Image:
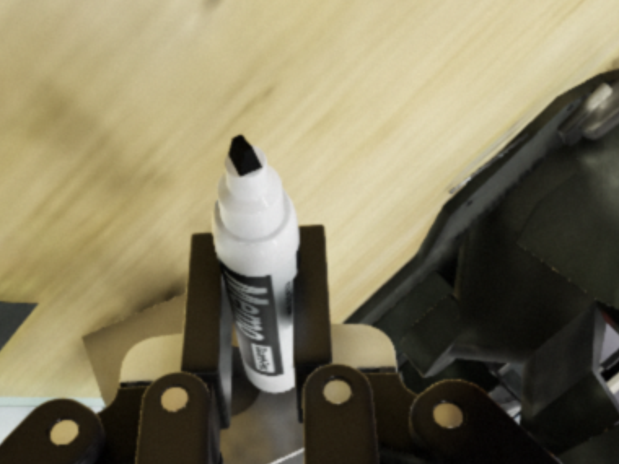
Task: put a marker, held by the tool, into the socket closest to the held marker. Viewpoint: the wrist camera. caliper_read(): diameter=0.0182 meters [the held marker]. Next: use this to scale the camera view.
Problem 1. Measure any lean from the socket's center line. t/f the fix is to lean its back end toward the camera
false
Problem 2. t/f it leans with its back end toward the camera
true
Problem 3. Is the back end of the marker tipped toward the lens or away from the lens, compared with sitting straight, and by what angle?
Toward the lens, 4°
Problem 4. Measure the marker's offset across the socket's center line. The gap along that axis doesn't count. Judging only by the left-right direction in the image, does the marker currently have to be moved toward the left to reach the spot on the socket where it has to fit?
Yes
